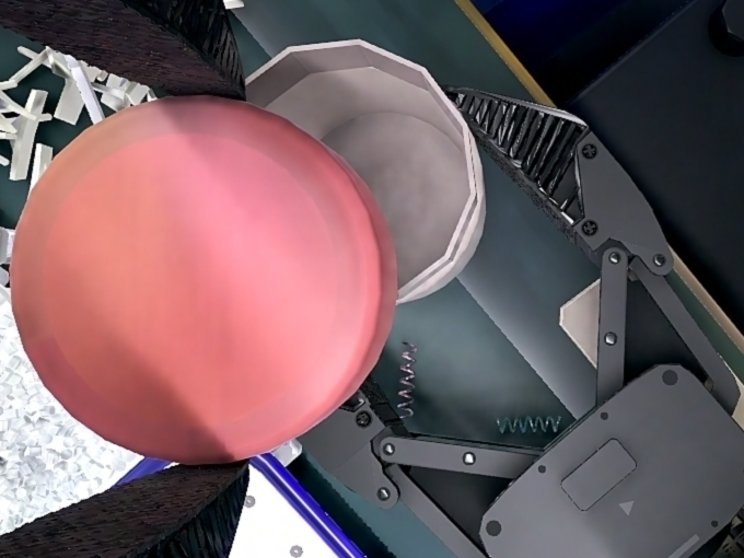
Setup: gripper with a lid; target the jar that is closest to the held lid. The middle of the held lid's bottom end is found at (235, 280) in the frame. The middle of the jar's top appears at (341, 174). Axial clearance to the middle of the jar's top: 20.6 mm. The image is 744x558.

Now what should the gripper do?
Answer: Tilt the lid's rear end 2° right, pivoting on its leading end. Move the lid 22 mm right and 28 mm up in the image. Then guide it straight on.
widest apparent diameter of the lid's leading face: 329 px
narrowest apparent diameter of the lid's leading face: 321 px
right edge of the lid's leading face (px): (399, 280)
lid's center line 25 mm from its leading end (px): (194, 281)
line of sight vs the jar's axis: 12°
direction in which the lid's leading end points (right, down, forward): [-0.01, -0.03, 1.00]
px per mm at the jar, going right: 3.8
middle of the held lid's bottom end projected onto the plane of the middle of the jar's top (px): (259, 280)
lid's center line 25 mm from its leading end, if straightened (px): (199, 280)
